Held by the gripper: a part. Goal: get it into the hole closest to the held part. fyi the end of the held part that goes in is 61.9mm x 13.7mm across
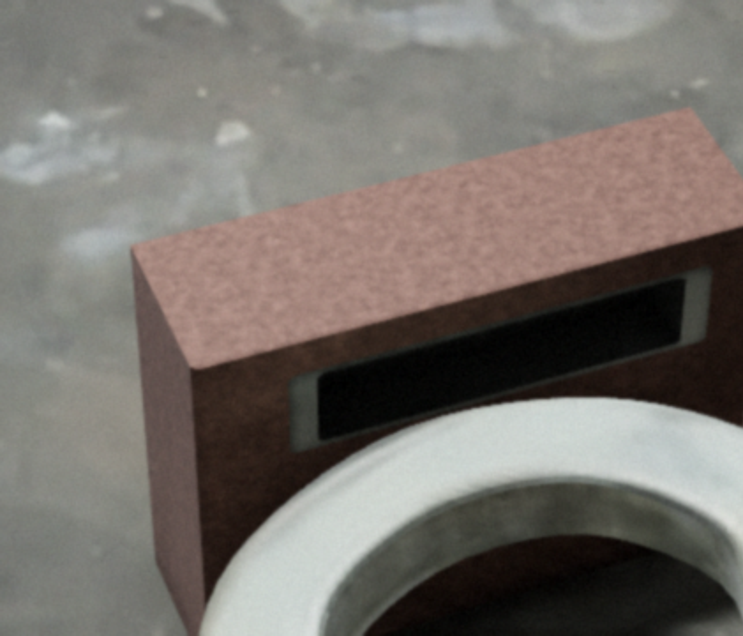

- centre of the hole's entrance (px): (504, 358)
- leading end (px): (407, 456)
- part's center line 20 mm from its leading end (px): (455, 546)
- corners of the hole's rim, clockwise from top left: (317, 374), (686, 276), (680, 342), (318, 442)
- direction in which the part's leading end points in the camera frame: [-0.40, -0.64, 0.65]
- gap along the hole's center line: 10 mm
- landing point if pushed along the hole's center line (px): (383, 413)

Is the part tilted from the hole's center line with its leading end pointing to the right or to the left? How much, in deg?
0 deg

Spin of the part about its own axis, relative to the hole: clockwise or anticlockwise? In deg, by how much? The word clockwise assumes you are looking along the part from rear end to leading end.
10 deg anticlockwise

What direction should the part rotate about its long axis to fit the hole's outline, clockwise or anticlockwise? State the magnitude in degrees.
10 deg clockwise

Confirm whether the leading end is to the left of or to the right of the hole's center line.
left

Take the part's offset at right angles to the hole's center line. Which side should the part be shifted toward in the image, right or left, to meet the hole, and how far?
Right, 21 mm
